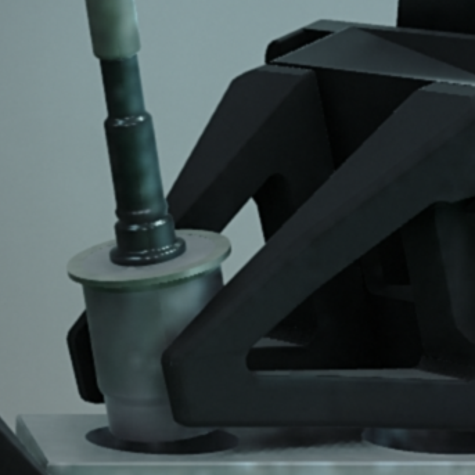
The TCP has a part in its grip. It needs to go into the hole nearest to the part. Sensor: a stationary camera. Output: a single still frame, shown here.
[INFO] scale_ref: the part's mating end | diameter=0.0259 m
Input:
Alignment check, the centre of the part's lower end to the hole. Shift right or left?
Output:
left
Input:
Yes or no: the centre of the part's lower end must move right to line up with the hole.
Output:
no
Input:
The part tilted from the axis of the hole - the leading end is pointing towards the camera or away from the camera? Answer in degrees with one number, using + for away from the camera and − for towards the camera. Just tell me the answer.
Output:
8
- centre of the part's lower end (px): (173, 420)
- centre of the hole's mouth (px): (162, 438)
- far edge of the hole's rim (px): (163, 423)
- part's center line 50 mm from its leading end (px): (134, 163)
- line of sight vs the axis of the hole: 78 degrees
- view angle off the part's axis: 71 degrees
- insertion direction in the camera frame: [-0.03, 0.98, 0.19]
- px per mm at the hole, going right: 5.3
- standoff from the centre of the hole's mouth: 3.3 mm
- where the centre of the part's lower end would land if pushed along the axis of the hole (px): (173, 437)
